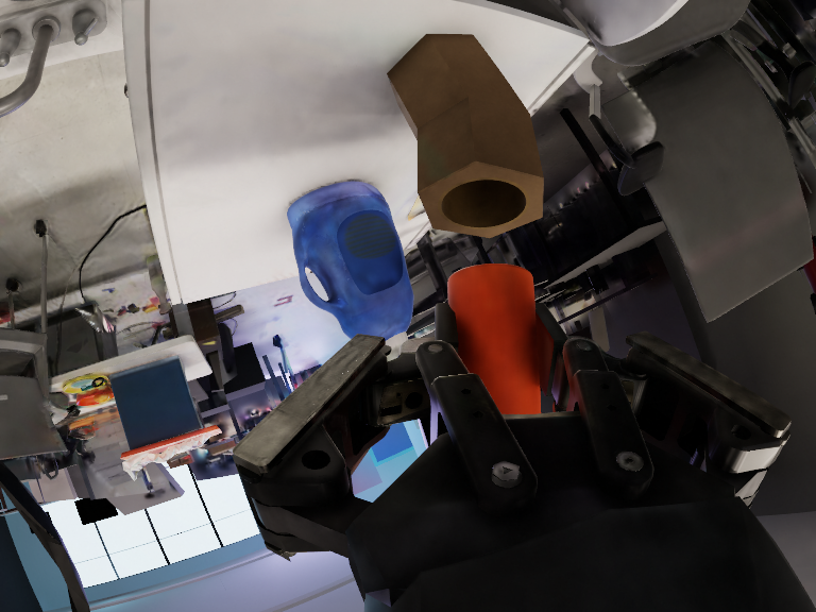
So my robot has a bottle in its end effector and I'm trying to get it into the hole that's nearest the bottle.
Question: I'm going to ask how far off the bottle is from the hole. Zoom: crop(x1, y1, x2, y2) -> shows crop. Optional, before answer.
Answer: crop(330, 120, 630, 420)
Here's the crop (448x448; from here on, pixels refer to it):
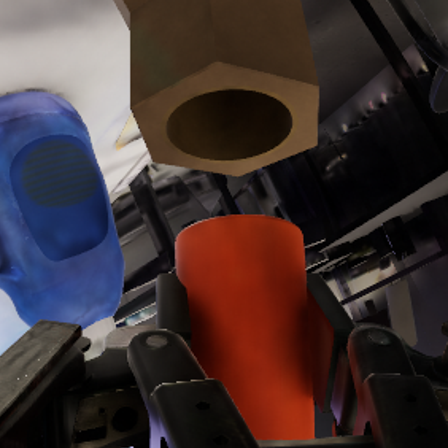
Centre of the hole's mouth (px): x=229, y=127
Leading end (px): x=238, y=236
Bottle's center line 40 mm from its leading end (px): x=245, y=384
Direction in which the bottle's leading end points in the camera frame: [0.01, -0.96, 0.28]
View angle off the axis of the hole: 56.4°
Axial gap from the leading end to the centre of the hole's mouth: 33.6 mm
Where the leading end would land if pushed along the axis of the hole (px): x=230, y=132
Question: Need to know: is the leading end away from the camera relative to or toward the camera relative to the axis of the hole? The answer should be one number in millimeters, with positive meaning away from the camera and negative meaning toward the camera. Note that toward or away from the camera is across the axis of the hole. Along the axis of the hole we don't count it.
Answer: 2.3
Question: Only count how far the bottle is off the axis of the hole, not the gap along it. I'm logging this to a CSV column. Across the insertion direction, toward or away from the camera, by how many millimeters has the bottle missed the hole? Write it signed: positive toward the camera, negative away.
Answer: -2.3
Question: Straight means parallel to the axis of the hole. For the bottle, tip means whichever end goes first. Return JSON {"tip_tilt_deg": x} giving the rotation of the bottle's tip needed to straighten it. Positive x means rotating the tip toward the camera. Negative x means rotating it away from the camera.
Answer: {"tip_tilt_deg": -4.3}
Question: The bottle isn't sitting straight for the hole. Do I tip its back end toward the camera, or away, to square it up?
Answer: Toward
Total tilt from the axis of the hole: 4.3°
